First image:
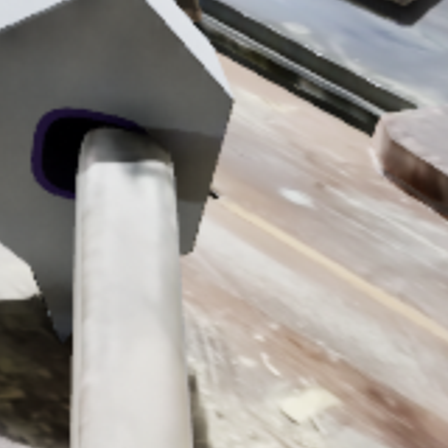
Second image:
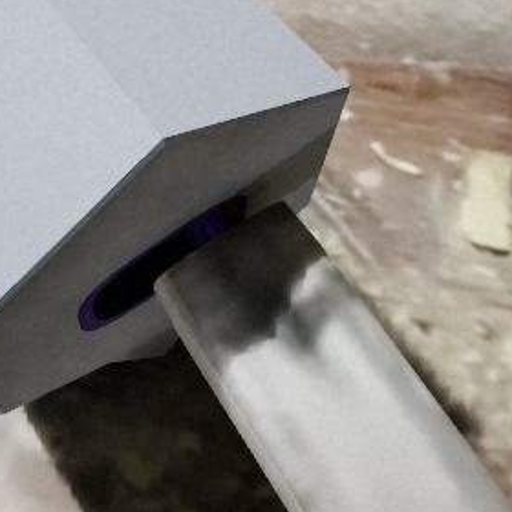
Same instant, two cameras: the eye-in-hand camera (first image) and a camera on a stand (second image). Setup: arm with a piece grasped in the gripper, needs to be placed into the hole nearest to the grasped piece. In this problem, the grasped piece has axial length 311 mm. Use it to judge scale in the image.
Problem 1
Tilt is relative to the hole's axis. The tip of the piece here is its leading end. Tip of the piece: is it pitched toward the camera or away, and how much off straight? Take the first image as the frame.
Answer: Toward, 7°
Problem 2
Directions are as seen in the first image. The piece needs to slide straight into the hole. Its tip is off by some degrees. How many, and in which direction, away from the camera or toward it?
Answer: 7 degrees, toward the camera.
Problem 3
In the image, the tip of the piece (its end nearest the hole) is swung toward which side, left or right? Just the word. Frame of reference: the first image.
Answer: right
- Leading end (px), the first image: [124, 160]
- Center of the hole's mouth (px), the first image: [92, 159]
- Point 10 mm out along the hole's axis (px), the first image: [95, 175]
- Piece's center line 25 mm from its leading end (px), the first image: [126, 217]
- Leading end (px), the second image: [216, 241]
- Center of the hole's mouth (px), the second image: [165, 264]
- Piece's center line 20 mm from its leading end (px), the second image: [291, 350]
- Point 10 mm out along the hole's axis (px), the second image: [203, 313]
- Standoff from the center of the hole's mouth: 2.3 mm
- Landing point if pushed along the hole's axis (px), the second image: [207, 231]
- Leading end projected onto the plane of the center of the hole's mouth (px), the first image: [123, 156]
